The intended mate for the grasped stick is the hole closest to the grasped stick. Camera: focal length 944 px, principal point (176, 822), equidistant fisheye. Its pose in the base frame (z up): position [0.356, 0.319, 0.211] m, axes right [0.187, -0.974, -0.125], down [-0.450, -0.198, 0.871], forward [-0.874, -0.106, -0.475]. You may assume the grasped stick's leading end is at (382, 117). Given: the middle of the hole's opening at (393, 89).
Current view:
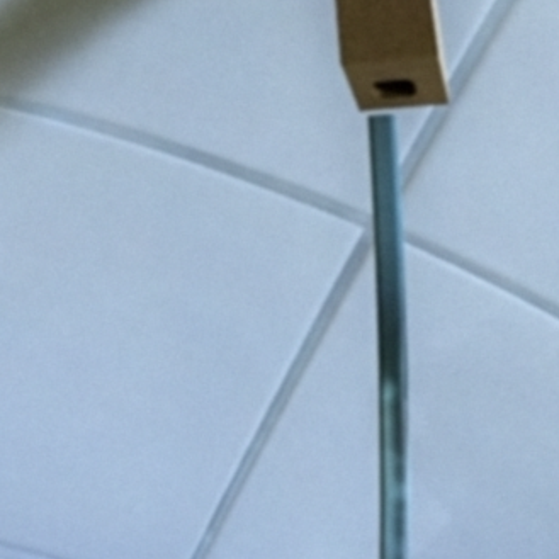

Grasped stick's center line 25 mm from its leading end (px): (389, 264)

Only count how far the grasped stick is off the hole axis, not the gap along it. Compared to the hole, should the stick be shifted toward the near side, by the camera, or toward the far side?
Toward the near side, 1.8 mm.

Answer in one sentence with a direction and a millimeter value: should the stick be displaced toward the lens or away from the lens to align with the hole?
It should be displaced 1.8 mm toward the lens.

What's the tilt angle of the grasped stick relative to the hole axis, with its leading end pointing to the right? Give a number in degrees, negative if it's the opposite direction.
1.0

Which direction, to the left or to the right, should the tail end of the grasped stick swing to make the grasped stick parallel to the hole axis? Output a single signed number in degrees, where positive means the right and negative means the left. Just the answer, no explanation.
1.0

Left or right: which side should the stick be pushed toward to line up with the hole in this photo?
right

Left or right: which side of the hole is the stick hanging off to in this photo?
left

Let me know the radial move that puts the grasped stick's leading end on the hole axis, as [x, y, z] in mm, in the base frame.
[2.1, -1.5, 1.1]

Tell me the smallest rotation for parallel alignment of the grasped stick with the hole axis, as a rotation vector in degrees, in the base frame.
[-4, 12, 0]

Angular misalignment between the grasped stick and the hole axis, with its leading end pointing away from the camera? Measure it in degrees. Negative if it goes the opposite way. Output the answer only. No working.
-12.2

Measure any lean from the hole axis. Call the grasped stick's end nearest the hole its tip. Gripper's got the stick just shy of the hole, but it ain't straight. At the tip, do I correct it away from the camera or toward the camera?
Away

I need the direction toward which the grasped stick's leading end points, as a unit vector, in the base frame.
[0.72, 0.25, -0.64]
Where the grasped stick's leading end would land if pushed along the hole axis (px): (380, 95)
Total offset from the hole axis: 2.8 mm
